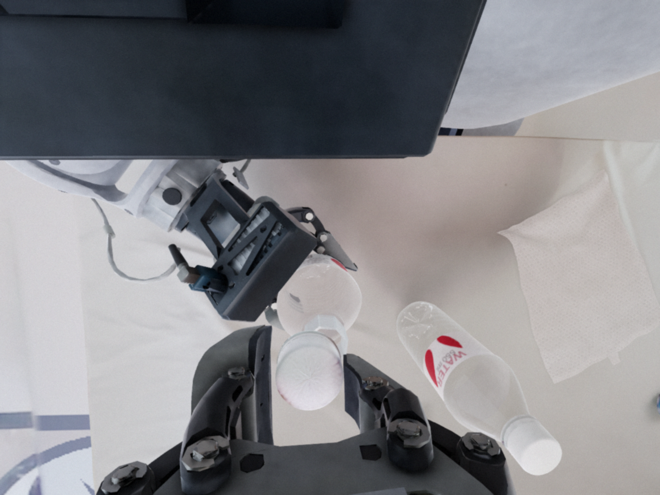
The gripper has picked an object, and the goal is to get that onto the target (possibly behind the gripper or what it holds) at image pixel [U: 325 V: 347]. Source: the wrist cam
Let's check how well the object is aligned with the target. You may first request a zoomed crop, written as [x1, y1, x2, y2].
[240, 290, 380, 430]
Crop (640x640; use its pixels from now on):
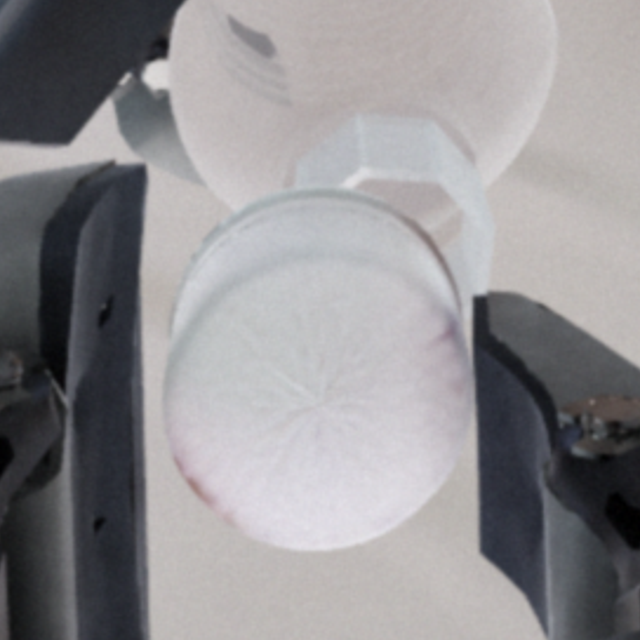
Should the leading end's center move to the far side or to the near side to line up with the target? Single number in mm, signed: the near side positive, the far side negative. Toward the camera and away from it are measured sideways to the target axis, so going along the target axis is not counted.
-2.4
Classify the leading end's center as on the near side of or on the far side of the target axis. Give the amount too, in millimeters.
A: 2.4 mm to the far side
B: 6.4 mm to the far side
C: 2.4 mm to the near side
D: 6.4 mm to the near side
C
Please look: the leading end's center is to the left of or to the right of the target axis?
left
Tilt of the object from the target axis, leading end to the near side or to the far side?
far side
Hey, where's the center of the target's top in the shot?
[392, 263]
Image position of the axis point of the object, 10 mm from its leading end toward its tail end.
[317, 368]
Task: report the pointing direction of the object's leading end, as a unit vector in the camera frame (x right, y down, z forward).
[-0.08, -0.04, 1.00]
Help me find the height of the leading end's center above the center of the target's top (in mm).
16.7
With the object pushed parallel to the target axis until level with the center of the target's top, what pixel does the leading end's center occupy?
[315, 254]
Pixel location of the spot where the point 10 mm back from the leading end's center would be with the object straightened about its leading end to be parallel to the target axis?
[318, 380]
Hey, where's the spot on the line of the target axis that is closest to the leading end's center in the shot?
[402, 338]
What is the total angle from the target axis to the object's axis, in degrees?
8
